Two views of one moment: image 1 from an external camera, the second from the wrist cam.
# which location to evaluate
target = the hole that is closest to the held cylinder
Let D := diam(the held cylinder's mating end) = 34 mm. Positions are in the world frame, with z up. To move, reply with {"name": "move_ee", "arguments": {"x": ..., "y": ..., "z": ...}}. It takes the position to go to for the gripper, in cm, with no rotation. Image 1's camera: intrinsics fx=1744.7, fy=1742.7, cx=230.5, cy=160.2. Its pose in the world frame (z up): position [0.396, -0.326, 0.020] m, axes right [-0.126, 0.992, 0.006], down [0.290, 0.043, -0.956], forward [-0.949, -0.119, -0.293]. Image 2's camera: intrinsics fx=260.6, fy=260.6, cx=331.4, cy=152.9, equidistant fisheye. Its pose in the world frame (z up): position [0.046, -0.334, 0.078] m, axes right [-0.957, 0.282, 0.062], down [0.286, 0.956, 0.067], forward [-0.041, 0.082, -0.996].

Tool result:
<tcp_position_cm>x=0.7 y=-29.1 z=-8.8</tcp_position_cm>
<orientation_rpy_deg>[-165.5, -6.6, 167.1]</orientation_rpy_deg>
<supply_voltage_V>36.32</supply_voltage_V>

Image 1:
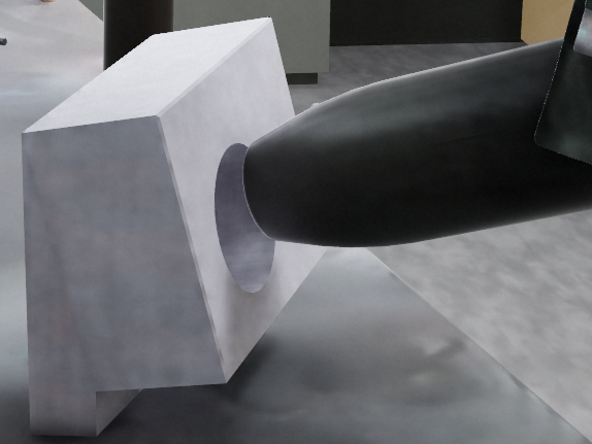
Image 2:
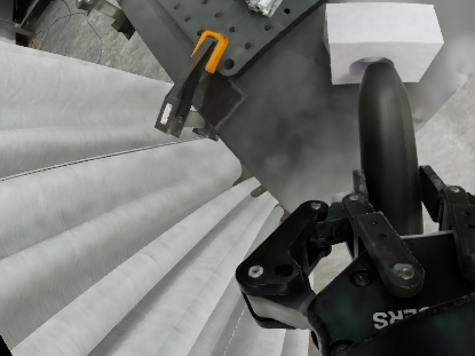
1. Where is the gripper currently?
x=0.7 y=-29.1 z=-8.8
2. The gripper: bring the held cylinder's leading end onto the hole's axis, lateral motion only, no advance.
{"name": "move_ee", "arguments": {"x": 1.2, "y": -29.1, "z": -9.3}}
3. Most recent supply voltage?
36.32 V
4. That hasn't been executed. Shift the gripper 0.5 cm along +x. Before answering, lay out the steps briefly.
Now at x=0.7 y=-29.1 z=-8.8
Move by x=0.5 y=0.0 z=0.0
x: 0.7 + 0.5 = 1.2
y: -29.1 + 0.0 = -29.1
z: -8.8 + 0.0 = -8.8
So: {"name": "move_ee", "arguments": {"x": 1.2, "y": -29.1, "z": -8.8}}
